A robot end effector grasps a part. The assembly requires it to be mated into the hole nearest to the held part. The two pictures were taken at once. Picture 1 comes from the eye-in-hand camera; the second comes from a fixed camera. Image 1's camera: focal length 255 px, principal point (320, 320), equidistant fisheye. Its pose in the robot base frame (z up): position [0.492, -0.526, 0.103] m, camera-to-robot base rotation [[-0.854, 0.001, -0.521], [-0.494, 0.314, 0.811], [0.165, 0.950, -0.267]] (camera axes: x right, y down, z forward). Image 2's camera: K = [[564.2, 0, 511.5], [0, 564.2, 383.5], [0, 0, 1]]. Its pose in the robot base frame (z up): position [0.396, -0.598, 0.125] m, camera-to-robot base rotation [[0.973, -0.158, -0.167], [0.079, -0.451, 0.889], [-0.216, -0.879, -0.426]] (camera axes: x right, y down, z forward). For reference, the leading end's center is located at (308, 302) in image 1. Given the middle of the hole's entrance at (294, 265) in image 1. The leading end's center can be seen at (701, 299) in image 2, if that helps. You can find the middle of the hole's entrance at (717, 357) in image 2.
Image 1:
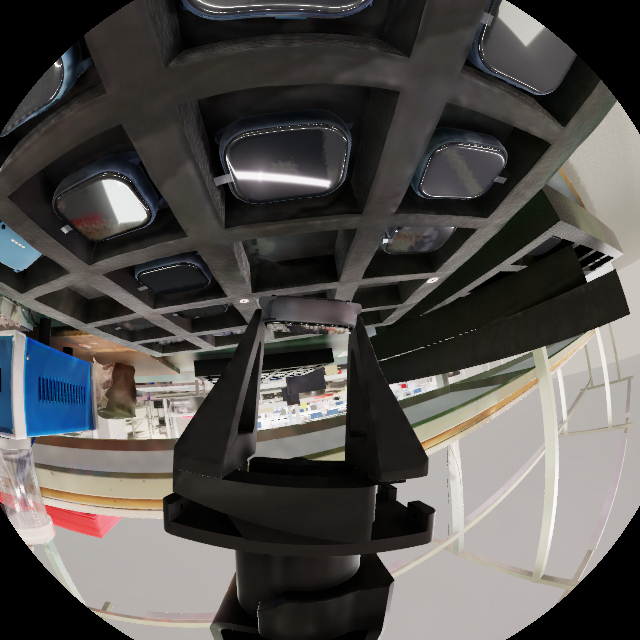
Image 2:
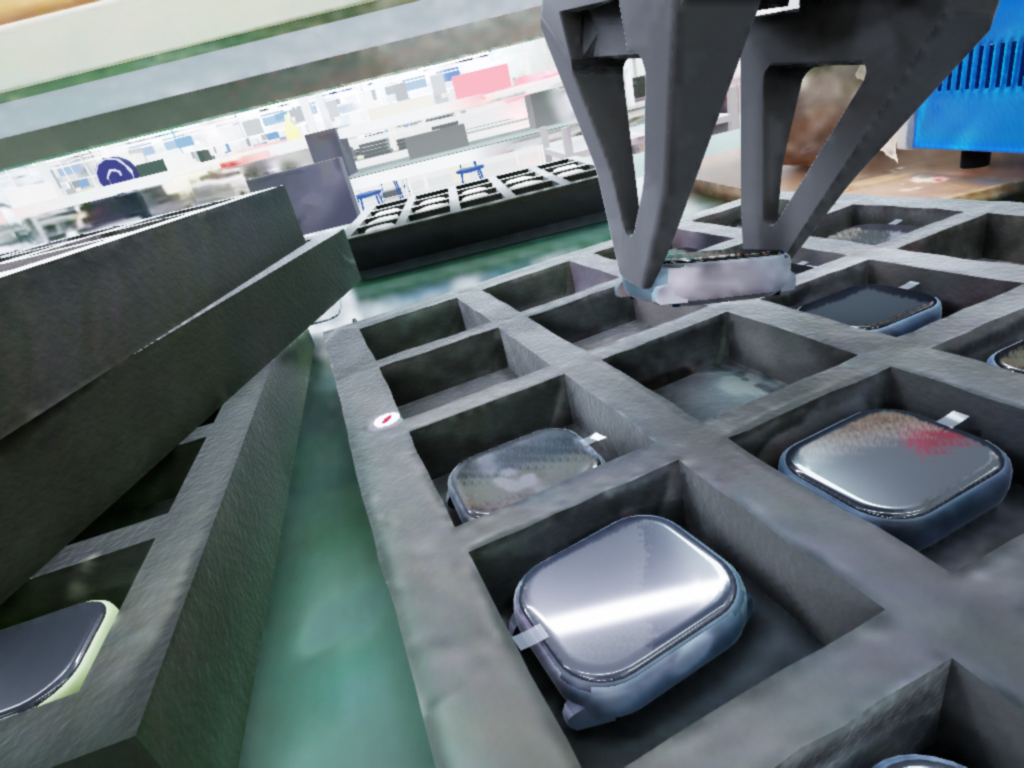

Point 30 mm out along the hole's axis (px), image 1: (302, 317)
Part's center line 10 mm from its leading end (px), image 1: (307, 321)
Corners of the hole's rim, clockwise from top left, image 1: (228, 242), (357, 227), (339, 281), (250, 293)
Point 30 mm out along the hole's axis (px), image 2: (711, 272)
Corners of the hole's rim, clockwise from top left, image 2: (599, 359), (728, 311), (861, 355), (701, 423)
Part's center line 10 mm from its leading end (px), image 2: (702, 267)
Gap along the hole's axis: 22.4 mm
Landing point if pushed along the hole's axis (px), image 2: (706, 362)
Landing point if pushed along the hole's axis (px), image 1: (302, 264)
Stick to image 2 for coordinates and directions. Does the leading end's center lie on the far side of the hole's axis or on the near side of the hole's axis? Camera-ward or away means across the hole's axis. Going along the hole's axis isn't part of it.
Near side
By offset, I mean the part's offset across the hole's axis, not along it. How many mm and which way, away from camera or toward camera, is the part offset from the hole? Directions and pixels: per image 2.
2.8 mm toward the camera.
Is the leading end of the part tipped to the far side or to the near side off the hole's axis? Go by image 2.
Near side
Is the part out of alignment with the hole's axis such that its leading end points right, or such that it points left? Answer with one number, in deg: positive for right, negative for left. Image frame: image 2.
-4.9
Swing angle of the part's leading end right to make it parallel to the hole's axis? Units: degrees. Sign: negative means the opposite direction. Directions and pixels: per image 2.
4.9
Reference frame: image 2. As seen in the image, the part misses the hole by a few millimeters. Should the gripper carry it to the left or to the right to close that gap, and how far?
To the right, 3.4 mm
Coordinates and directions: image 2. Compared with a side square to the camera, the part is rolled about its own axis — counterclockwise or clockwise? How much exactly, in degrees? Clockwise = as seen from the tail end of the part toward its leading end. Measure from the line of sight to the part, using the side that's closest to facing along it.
Counterclockwise, 34.1°
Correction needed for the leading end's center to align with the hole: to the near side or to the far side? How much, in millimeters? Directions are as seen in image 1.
Near side, 0.1 mm
